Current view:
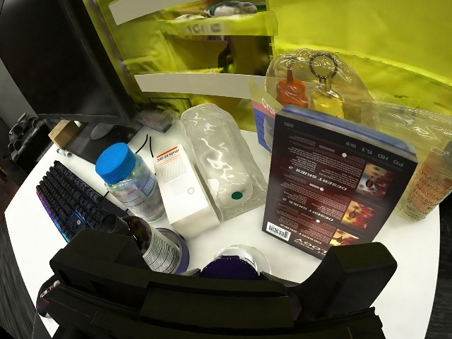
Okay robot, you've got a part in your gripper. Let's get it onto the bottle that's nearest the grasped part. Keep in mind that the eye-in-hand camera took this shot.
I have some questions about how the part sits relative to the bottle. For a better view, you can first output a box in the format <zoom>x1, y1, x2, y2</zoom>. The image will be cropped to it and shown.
<zoom>170, 209, 300, 339</zoom>
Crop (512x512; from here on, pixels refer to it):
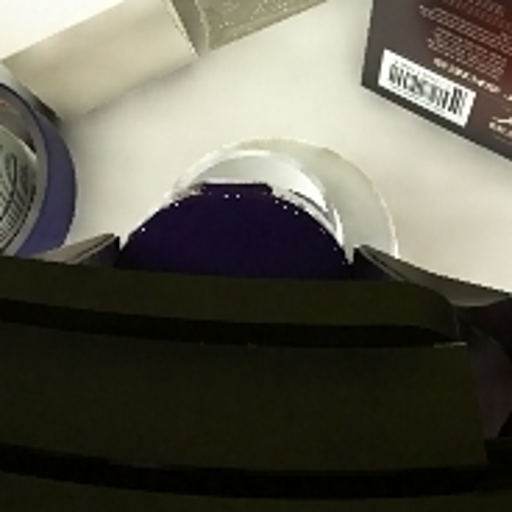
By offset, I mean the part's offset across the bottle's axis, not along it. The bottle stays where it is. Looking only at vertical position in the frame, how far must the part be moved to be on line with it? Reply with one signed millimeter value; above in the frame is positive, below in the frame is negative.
+15.3 mm
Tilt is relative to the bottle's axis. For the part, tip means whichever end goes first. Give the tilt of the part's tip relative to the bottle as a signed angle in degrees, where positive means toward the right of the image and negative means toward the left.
-10°
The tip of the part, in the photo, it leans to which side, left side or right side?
left
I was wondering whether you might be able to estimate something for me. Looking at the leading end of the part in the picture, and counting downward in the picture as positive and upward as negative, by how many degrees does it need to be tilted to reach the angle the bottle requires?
+23°
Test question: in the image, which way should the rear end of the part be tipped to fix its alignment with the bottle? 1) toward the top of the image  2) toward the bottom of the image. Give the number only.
1
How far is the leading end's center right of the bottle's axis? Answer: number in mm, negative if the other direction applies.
-0.4
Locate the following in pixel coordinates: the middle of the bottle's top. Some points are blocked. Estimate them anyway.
x=247, y=232
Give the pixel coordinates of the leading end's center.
x=232, y=290
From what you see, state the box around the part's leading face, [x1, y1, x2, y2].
[115, 178, 350, 395]
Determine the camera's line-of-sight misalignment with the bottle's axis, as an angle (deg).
16°
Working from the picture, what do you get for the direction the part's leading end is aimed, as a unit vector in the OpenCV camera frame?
[0.03, 0.27, 0.96]
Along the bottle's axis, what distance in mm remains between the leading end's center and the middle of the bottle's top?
13.8 mm
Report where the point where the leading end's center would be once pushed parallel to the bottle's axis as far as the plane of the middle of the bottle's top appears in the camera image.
x=246, y=299
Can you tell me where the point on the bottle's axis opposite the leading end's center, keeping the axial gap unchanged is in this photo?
x=234, y=219
